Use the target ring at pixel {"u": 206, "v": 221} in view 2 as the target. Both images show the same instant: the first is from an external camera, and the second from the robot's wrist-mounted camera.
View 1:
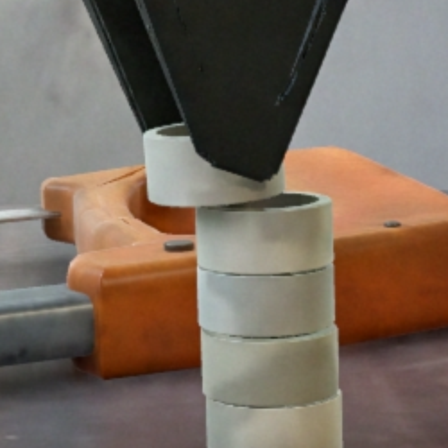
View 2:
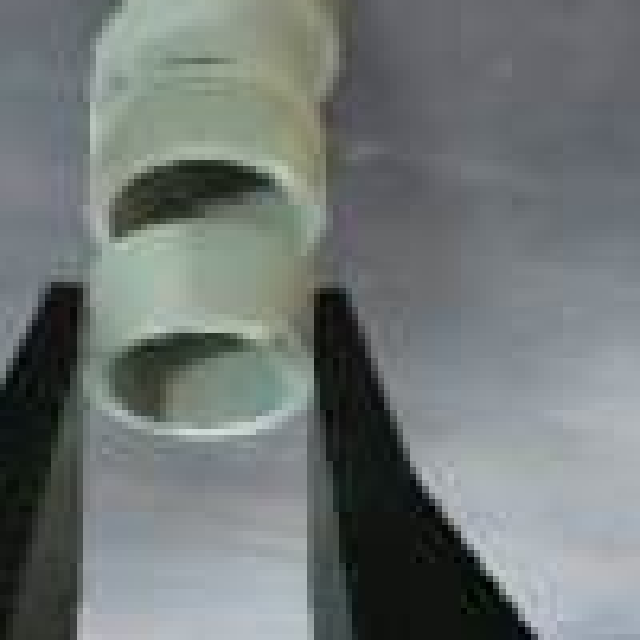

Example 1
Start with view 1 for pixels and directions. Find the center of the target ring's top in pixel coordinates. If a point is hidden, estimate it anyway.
(263, 200)
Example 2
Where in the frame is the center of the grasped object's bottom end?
(217, 194)
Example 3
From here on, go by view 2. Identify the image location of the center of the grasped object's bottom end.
(204, 284)
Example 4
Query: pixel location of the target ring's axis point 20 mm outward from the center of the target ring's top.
(202, 413)
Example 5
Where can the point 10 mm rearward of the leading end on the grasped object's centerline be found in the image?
(201, 378)
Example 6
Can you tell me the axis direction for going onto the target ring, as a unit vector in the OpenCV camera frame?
[-0.04, -0.78, 0.63]
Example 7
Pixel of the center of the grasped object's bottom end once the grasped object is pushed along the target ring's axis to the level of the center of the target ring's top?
(204, 272)
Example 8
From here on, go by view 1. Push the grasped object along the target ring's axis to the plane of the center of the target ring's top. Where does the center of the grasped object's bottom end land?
(217, 203)
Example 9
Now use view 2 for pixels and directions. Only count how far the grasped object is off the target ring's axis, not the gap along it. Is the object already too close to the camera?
No
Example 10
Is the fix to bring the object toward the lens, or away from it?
Toward the lens, 7.6 mm.
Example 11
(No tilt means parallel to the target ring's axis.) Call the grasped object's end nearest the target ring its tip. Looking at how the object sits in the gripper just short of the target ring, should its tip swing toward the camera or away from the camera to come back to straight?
Its tip should swing 3° away from the camera.
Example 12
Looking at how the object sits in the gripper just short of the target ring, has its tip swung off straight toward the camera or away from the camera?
Its tip has swung 3° toward the camera.
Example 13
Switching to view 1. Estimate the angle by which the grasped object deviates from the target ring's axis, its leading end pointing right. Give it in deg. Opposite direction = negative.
3
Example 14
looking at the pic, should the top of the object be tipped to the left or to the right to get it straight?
right
